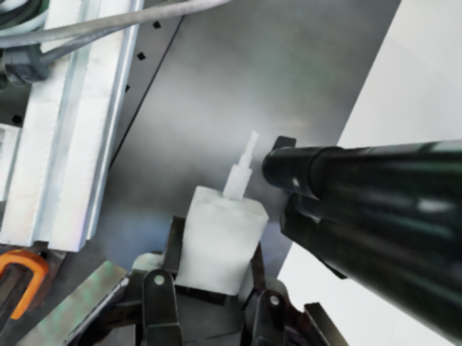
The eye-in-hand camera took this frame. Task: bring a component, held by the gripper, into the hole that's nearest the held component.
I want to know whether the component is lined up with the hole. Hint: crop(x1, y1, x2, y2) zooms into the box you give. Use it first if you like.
crop(70, 86, 330, 346)
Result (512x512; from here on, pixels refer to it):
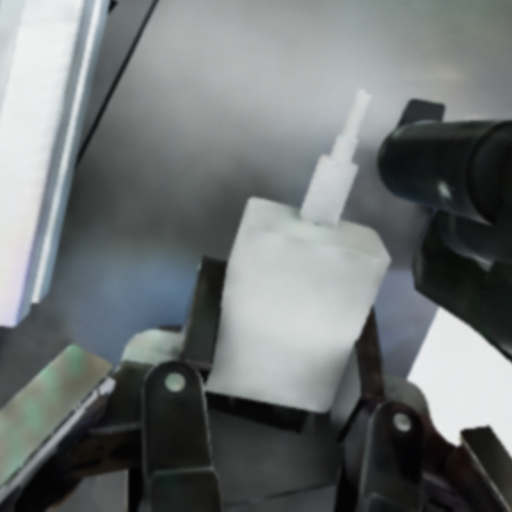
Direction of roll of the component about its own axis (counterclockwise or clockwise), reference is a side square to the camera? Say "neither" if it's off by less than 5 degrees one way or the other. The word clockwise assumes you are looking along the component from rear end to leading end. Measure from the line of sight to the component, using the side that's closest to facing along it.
counterclockwise
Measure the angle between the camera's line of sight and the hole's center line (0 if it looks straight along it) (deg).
52 degrees
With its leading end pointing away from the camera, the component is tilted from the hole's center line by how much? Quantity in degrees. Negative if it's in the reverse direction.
-1
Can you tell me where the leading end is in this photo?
(254, 403)
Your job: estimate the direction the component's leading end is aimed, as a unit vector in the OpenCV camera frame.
[-0.32, 0.91, 0.27]
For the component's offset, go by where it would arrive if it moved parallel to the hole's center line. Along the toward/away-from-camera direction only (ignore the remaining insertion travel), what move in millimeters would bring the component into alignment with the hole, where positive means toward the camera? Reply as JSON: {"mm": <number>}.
{"mm": -4}
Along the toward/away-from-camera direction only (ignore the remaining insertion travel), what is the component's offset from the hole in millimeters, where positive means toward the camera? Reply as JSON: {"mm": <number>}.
{"mm": 4}
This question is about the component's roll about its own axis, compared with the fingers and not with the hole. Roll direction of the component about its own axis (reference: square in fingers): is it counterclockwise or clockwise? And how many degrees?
counterclockwise, 1 degree
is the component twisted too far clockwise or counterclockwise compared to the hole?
counterclockwise
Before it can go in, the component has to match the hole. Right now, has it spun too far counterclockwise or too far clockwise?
counterclockwise
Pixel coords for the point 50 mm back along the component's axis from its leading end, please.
(309, 248)
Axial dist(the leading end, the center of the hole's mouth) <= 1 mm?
yes
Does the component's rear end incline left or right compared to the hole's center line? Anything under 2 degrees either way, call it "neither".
neither
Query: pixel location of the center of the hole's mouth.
(252, 393)
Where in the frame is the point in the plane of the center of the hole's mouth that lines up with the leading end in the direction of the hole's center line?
(253, 404)
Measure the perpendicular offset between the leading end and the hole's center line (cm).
0.4 cm
